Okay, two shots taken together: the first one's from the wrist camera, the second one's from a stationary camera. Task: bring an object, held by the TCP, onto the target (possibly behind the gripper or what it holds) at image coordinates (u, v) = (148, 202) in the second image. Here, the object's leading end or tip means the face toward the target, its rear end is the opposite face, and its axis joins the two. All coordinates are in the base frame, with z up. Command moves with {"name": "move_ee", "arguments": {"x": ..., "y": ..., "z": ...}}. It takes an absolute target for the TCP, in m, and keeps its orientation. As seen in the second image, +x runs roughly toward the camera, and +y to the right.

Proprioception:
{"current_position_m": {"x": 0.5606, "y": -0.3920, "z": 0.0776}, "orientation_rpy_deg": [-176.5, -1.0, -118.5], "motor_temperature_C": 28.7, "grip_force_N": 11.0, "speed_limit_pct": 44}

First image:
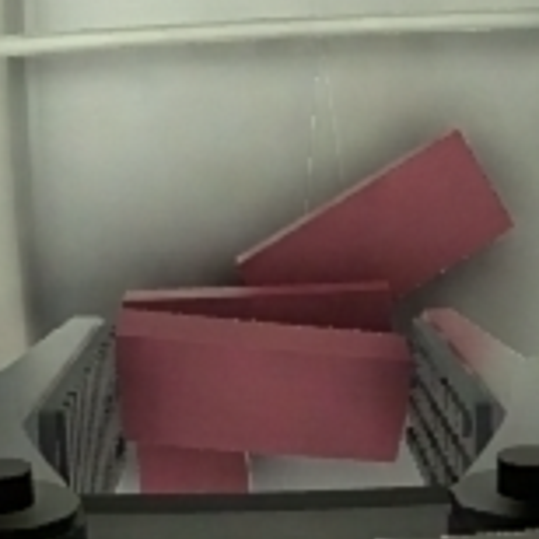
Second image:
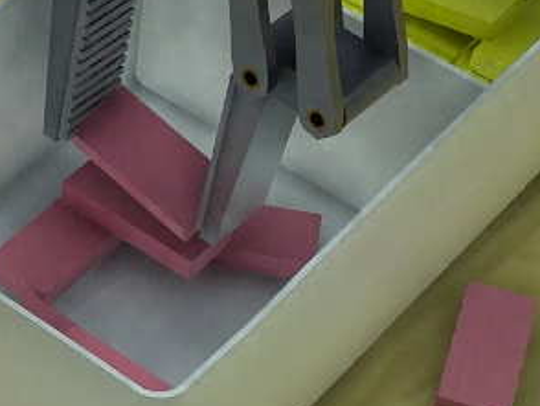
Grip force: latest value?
11.0 N
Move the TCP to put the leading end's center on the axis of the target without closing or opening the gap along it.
{"name": "move_ee", "arguments": {"x": 0.5604, "y": -0.3924, "z": 0.0776}}
